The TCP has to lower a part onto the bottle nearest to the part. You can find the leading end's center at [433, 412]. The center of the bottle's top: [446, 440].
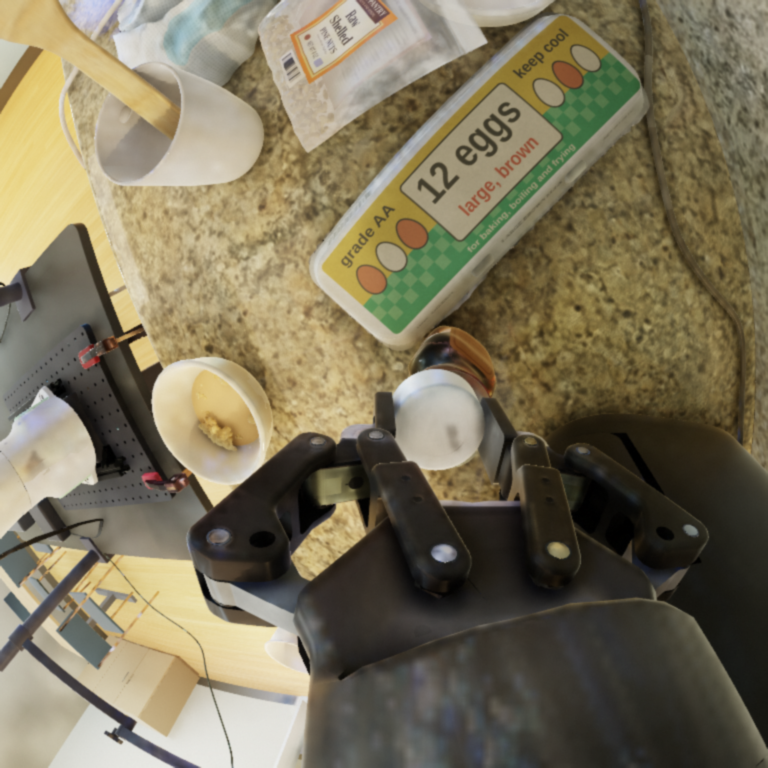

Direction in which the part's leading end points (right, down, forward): [0.00, -0.29, 0.96]
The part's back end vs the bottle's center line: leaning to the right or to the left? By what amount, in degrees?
Right, 10°
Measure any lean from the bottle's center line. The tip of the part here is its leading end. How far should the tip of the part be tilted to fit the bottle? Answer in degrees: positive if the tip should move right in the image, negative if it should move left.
+10°
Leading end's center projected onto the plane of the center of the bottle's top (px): [436, 398]
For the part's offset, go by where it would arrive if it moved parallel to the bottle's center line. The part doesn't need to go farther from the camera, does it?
Yes, it does.
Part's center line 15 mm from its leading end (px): [438, 425]
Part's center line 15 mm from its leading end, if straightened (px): [431, 428]
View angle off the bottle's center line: 31°
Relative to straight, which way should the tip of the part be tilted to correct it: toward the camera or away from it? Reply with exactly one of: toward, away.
toward
